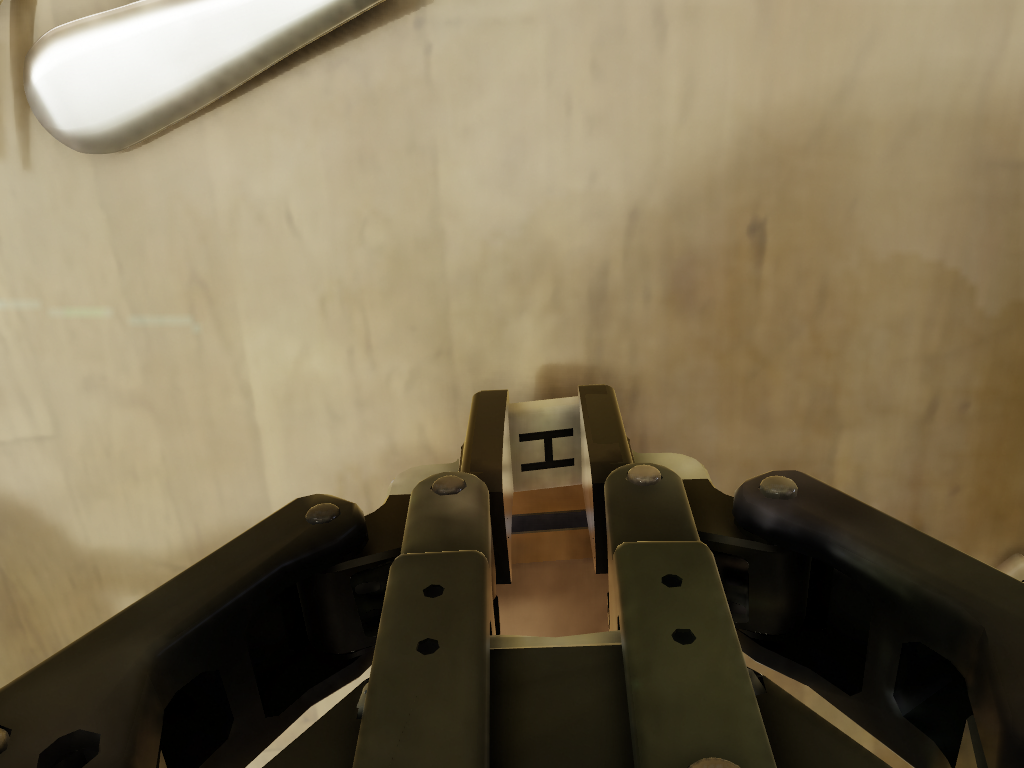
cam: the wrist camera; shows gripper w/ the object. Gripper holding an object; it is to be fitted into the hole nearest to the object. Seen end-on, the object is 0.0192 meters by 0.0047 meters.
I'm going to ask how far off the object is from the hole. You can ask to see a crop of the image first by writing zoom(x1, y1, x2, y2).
zoom(460, 370, 640, 550)
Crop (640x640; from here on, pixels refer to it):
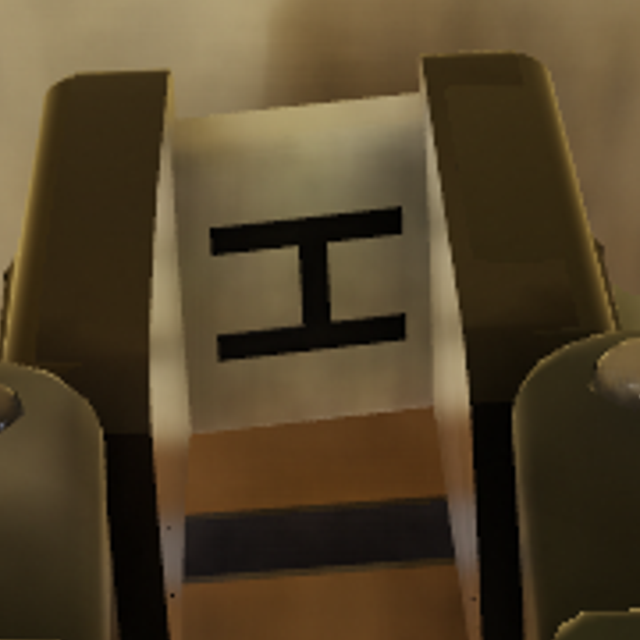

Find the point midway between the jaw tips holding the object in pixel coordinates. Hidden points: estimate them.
x=300, y=211

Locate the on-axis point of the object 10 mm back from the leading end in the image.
x=300, y=262

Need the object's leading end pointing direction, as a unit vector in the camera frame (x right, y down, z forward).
[0.06, 0.91, 0.42]

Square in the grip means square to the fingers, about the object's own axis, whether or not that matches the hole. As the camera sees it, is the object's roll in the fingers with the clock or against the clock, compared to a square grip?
against the clock

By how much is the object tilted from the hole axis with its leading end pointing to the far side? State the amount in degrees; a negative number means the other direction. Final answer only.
1

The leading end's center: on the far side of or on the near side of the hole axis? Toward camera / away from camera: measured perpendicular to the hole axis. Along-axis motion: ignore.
far side

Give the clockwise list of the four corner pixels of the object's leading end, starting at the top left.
x=146, y=405, x=455, y=369, x=471, y=410, x=155, y=447

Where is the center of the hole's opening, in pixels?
x=321, y=538

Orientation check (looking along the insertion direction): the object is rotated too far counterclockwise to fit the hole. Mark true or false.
True

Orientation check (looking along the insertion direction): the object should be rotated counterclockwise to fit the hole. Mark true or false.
False

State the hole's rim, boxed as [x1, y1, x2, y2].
[152, 499, 496, 579]

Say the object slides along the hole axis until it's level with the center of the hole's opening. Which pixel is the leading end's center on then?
x=314, y=530
